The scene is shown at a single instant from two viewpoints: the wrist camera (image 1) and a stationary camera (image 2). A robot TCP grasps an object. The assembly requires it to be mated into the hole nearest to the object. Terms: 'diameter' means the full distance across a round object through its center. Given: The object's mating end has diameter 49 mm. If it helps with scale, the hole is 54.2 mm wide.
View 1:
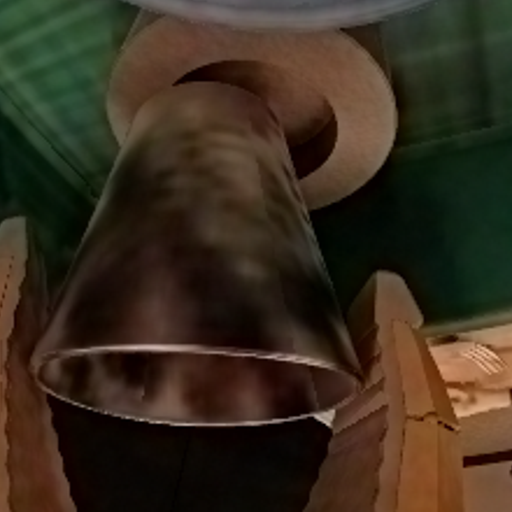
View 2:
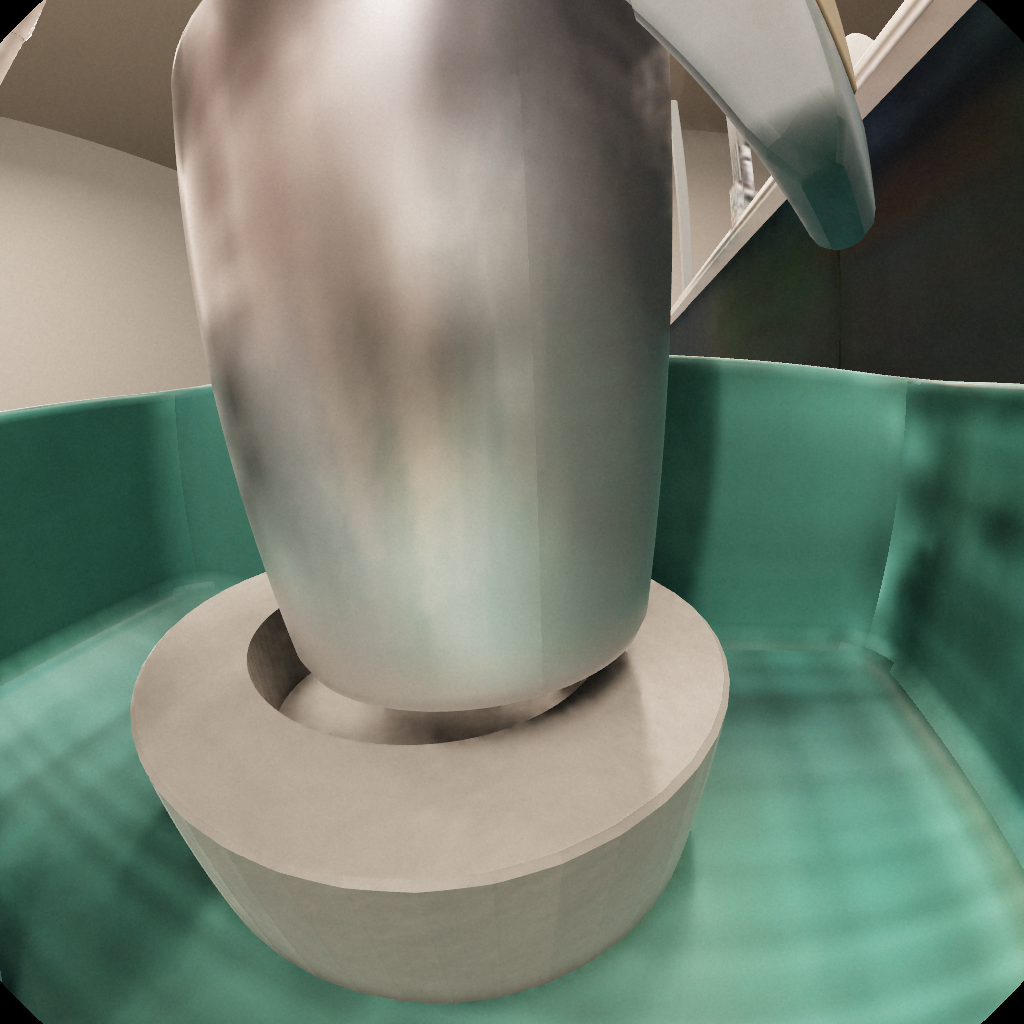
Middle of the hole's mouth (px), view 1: [247, 131]
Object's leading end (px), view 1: [206, 134]
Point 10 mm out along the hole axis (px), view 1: [244, 155]
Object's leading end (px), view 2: [471, 629]
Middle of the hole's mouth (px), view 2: [422, 626]
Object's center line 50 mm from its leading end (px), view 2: [430, 245]
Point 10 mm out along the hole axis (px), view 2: [416, 565]
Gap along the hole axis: 0.0043 m
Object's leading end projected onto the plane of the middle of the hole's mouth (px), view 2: [473, 656]
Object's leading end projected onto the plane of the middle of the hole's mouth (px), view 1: [208, 124]
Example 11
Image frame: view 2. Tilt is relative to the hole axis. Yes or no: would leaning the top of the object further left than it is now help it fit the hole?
no
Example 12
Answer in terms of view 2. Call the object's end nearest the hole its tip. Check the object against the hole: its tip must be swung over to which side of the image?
Left
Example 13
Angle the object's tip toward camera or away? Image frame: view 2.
away
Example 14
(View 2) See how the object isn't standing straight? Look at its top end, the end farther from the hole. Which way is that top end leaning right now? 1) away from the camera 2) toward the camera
1
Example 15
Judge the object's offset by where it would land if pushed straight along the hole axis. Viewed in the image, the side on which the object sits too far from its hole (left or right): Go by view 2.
Right
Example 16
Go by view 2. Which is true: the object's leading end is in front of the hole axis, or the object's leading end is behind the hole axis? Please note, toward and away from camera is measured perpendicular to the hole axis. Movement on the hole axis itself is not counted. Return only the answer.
In front
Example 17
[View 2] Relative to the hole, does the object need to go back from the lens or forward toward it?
Back from the lens, 9.8 mm.
